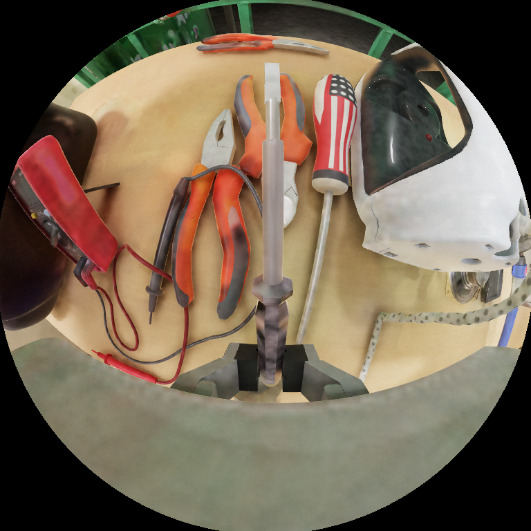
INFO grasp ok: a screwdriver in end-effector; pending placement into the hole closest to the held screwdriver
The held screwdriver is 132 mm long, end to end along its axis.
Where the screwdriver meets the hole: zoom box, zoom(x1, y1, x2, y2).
zoom(210, 330, 310, 430)
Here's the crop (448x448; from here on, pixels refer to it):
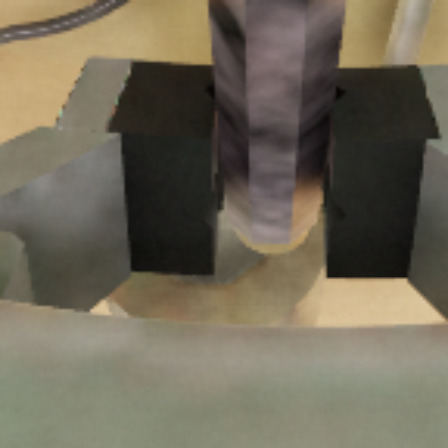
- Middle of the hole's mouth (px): (207, 231)
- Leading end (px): (272, 222)
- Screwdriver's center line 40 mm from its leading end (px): (276, 67)
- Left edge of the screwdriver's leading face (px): (233, 225)
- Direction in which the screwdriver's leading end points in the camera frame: [0.01, 0.84, 0.54]
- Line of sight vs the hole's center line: 26 degrees
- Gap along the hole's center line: 5 mm
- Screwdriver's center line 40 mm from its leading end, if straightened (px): (274, 43)
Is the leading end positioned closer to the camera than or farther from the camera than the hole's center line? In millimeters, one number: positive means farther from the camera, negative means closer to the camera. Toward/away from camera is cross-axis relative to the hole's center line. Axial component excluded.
-1
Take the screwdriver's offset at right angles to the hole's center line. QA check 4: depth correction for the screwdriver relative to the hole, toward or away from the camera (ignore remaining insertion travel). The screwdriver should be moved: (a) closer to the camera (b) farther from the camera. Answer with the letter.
b
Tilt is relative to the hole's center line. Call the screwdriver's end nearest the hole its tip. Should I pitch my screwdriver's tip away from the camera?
No.
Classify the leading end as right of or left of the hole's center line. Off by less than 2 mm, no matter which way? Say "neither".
Right
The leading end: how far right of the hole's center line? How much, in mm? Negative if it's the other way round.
9
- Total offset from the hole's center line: 9 mm
